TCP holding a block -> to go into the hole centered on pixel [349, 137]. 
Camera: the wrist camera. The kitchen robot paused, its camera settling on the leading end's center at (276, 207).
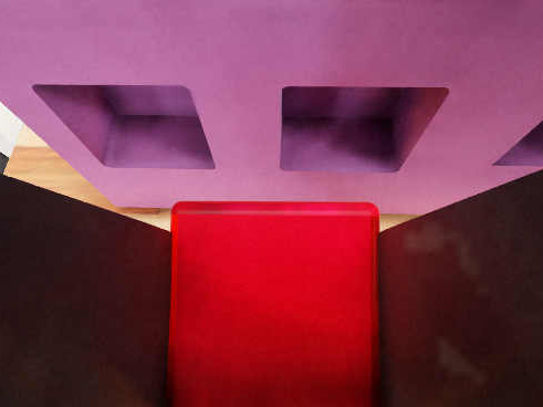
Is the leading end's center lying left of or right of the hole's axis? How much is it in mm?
Left, 14.6 mm
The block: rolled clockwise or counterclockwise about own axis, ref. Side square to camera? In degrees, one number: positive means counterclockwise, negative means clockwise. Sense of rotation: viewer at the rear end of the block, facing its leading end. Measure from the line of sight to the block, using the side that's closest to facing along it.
2
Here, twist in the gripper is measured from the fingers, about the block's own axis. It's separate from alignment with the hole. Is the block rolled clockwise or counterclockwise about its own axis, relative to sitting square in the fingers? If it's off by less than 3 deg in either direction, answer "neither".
neither
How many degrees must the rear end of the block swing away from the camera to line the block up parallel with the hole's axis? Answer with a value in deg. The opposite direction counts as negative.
-19
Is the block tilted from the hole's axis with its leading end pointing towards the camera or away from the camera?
Towards
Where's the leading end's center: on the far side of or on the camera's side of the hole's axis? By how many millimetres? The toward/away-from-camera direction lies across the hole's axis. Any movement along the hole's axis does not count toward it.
Camera's side, 11.2 mm
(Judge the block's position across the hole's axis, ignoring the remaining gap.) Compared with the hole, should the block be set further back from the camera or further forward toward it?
Further back
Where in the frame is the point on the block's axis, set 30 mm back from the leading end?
(274, 380)
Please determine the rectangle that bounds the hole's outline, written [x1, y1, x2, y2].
[279, 86, 453, 173]
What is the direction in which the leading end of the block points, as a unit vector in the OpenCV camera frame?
[0.01, -1.00, 0.06]
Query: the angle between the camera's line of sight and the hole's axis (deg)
55 deg
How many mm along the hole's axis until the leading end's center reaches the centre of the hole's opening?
21.9 mm
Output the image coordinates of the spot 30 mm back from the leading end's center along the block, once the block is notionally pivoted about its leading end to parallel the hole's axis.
(270, 398)
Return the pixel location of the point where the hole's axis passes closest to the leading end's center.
(354, 228)
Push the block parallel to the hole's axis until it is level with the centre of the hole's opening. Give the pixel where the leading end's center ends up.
(279, 108)
